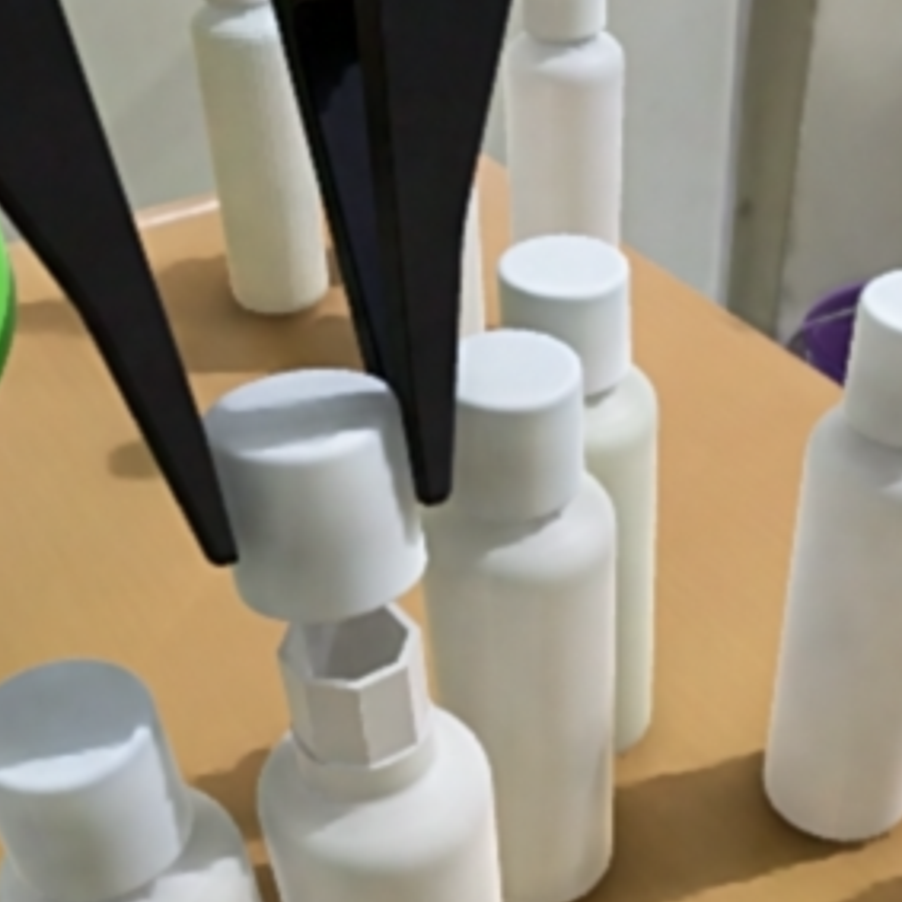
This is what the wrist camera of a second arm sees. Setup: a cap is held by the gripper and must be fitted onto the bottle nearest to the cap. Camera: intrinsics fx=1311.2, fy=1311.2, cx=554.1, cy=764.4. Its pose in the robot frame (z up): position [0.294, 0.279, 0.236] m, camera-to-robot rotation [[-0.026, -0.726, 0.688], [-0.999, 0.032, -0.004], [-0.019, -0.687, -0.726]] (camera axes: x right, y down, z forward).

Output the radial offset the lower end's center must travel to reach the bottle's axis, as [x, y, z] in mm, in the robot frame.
[0.3, -0.5, 0.0]
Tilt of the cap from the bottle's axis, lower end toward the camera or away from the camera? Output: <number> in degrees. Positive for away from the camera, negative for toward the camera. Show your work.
If it were straight, the cap would be seen about 53° from end-on
It's seen about 60° from end-on
Its upper end leans 60 - 53 = 7° away from the camera, so its lower end points toward the camera
=> -7
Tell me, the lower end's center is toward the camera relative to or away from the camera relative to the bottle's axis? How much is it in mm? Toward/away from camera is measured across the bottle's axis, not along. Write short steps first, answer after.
Lower end at (331, 571), bottle at (348, 641)
Gap along the axis ≈ 12.5 mm
Pushed straight on, it lands at (344, 642)
Its miss has a component of 1.1 px toward the camera
Scale that way ≈ 4.69 px/mm
Offset = 1.1 / 4.69 = 0.2 mm
=> 0.2 mm toward
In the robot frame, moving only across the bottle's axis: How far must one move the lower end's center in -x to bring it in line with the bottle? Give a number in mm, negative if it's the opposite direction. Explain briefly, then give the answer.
Move right ≈ 0.6 mm, along [0.20, -0.98, 0.00]
Move away from the camera ≈ 0.2 mm, along [0.98, 0.20, 0.00]
x: 0.6 × 0.2 + 0.2 × 0.98 = 0.3 mm
=> -0.3
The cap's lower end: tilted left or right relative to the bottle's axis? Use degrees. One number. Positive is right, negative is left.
2
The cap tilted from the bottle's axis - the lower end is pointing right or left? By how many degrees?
2° right
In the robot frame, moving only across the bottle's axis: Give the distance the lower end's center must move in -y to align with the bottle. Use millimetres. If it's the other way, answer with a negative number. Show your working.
Move right ≈ 0.6 mm, along [0.20, -0.98, 0.00]
Move away from the camera ≈ 0.2 mm, along [0.98, 0.20, 0.00]
y: 0.6 × -0.98 + 0.2 × 0.2 = -0.5 mm
=> 0.5
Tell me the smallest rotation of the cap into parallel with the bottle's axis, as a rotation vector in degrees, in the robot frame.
[3, -7, 0]
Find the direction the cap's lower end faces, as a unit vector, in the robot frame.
[-0.11, -0.06, -0.99]
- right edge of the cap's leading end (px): (425, 554)
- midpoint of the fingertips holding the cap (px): (328, 530)
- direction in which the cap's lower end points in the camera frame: [0.08, 0.76, 0.64]
